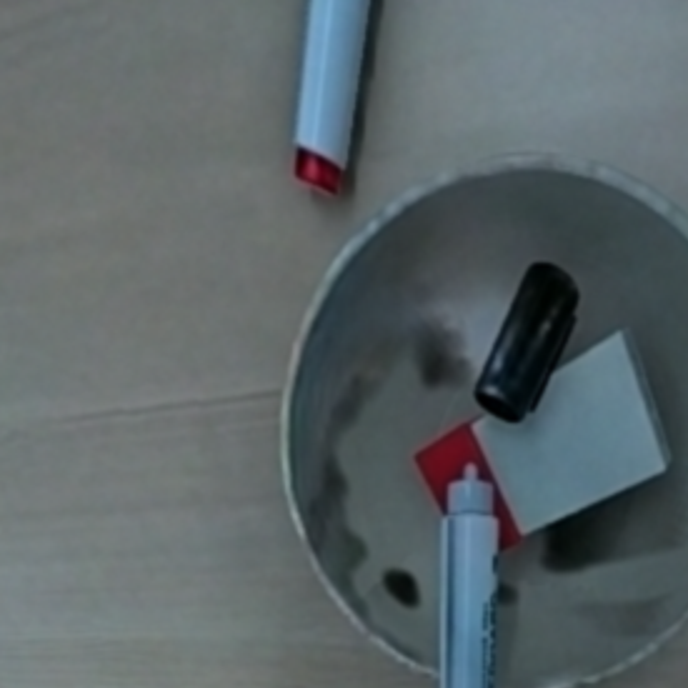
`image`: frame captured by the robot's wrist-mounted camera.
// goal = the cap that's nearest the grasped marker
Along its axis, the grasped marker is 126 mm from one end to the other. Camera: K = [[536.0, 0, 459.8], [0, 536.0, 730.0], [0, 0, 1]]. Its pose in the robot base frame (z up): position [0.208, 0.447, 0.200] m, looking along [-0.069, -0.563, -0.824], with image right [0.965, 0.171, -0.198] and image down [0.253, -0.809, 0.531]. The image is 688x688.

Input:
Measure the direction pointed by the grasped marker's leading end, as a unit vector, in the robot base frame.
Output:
[-0.22, 0.91, -0.34]
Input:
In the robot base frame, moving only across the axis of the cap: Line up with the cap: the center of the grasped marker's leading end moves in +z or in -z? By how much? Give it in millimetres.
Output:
4.6 mm -z
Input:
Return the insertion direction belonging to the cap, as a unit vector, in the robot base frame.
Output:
[0.22, 0.90, -0.38]
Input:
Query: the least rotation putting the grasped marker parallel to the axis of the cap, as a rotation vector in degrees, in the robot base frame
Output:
[-2, -9, -23]
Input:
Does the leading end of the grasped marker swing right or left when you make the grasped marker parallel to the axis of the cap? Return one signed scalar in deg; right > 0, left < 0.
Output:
25
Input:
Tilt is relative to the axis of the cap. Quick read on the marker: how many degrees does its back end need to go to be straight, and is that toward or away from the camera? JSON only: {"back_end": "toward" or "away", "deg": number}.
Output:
{"back_end": "away", "deg": 3}
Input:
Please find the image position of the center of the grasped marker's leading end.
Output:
[471, 463]
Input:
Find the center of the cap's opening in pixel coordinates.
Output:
[497, 408]
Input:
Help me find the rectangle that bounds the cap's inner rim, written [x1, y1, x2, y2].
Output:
[475, 393, 519, 422]
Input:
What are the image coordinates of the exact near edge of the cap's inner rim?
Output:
[501, 400]
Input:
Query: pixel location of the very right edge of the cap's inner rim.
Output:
[519, 421]
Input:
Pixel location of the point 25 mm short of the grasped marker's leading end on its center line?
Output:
[469, 565]
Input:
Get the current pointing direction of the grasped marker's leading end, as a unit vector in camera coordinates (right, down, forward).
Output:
[0.01, -0.98, -0.22]
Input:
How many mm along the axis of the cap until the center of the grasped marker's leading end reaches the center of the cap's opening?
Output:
15.9 mm
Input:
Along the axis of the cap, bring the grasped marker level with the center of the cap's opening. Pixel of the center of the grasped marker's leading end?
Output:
[498, 402]
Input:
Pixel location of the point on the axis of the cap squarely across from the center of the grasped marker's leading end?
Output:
[470, 468]
